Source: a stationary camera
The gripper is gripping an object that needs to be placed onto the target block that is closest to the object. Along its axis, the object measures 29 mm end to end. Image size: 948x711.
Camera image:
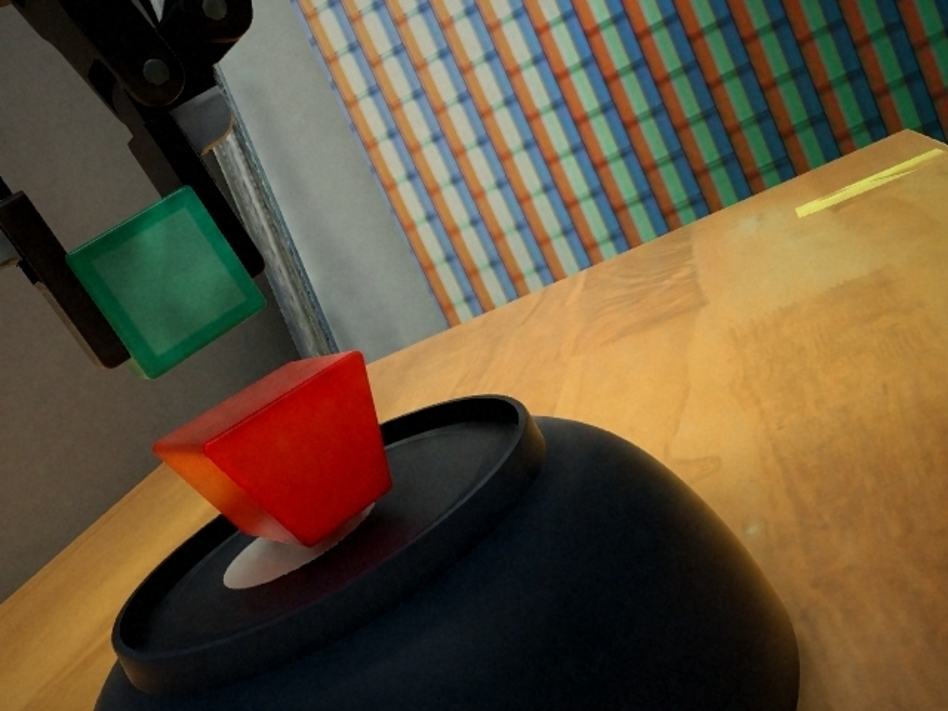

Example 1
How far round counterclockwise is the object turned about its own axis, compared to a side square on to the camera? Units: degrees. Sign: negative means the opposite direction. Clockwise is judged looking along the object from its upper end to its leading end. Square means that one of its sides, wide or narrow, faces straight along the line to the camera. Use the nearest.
9

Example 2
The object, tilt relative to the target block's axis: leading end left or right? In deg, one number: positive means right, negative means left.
5

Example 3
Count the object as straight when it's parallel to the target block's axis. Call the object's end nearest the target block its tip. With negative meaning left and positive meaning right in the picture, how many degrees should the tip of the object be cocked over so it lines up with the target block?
-5°

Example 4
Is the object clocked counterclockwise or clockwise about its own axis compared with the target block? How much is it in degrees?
9° clockwise

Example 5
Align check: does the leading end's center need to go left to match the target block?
no

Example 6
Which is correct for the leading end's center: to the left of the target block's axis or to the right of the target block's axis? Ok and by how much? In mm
3.7 mm left

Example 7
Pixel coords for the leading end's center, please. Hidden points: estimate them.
(200, 343)

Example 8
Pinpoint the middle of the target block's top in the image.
(251, 397)

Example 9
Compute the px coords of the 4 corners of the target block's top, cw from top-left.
(148, 446), (291, 360), (361, 347), (201, 446)

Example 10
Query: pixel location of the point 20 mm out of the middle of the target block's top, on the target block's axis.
(206, 317)

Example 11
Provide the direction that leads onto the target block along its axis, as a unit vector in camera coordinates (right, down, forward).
[0.44, 0.87, 0.21]

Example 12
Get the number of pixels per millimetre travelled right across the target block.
4.7

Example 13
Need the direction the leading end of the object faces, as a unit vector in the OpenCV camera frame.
[0.50, 0.83, 0.25]

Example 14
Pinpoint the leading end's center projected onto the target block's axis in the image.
(216, 335)

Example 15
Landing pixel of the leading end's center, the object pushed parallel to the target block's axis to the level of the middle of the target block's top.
(236, 405)
